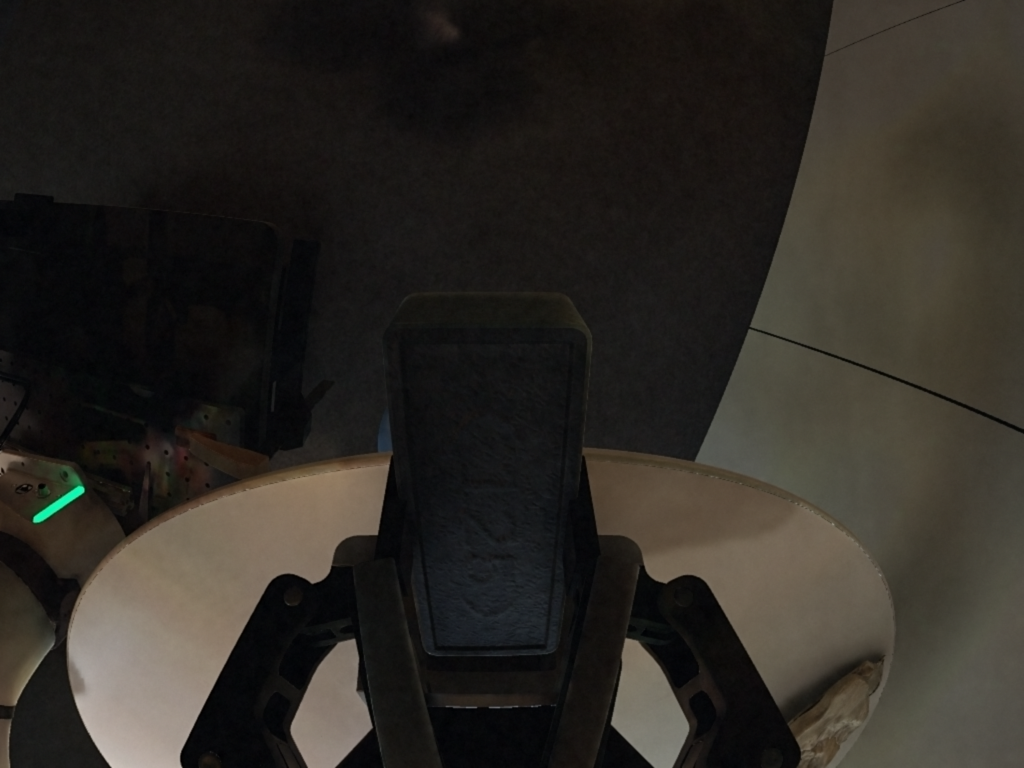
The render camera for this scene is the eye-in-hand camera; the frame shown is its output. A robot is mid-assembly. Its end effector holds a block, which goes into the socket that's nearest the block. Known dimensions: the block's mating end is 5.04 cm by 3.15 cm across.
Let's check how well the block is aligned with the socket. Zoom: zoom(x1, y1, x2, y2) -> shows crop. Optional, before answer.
zoom(160, 138, 790, 768)
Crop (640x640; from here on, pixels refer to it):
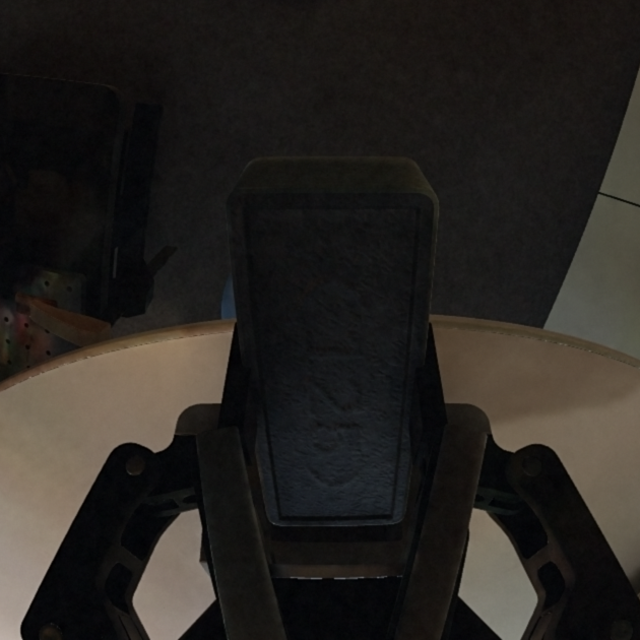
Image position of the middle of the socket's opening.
(334, 503)
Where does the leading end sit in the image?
(335, 495)
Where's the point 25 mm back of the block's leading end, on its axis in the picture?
(334, 454)
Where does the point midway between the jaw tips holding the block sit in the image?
(333, 337)
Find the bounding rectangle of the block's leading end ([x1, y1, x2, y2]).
[272, 465, 399, 527]
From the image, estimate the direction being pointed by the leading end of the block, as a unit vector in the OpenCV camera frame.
[-0.02, 0.91, 0.42]
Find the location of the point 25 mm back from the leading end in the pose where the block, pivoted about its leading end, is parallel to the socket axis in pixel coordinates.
(340, 470)
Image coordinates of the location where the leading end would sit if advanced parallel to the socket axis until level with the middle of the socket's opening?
(334, 503)
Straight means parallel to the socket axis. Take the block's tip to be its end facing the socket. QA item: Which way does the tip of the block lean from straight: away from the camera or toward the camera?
The tip leans 15° toward the camera.
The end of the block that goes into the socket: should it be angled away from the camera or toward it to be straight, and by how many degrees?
Away from the camera, 15°
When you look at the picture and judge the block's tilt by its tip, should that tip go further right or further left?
The tip should go further left.
